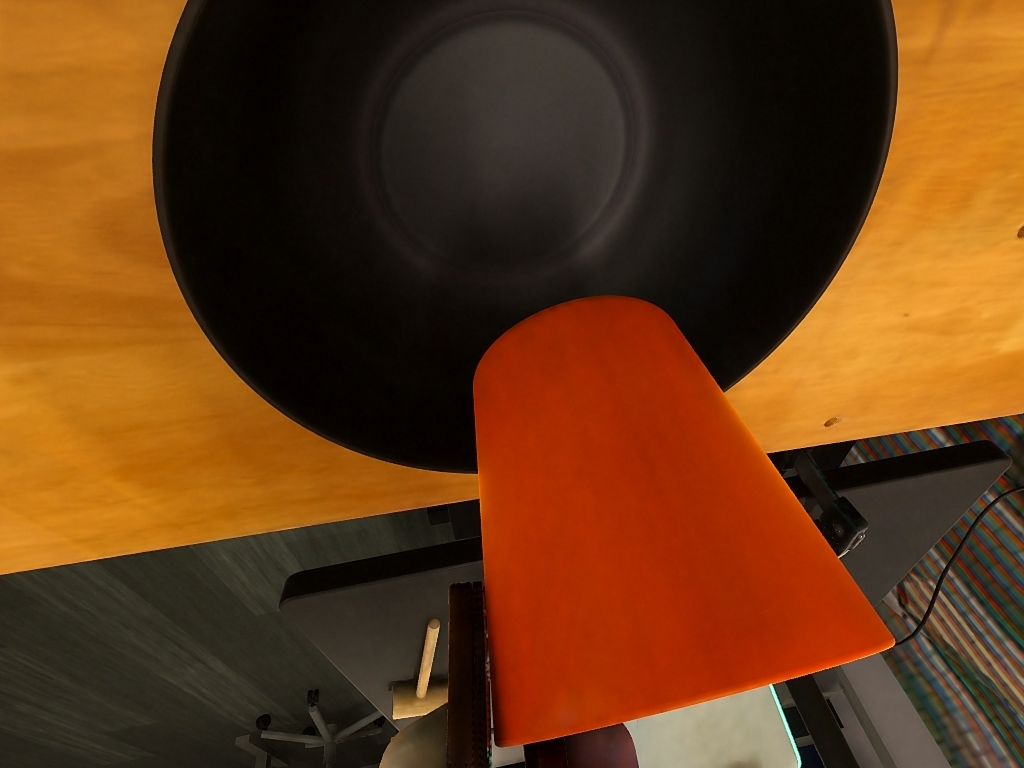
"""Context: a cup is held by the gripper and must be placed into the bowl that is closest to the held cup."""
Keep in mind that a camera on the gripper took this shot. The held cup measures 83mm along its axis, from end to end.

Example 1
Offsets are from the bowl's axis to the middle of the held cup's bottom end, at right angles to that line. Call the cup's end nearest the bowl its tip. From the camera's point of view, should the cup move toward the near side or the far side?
Toward the near side.

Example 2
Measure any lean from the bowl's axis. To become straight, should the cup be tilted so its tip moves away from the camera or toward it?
It should be tilted so its tip moves away from the camera.
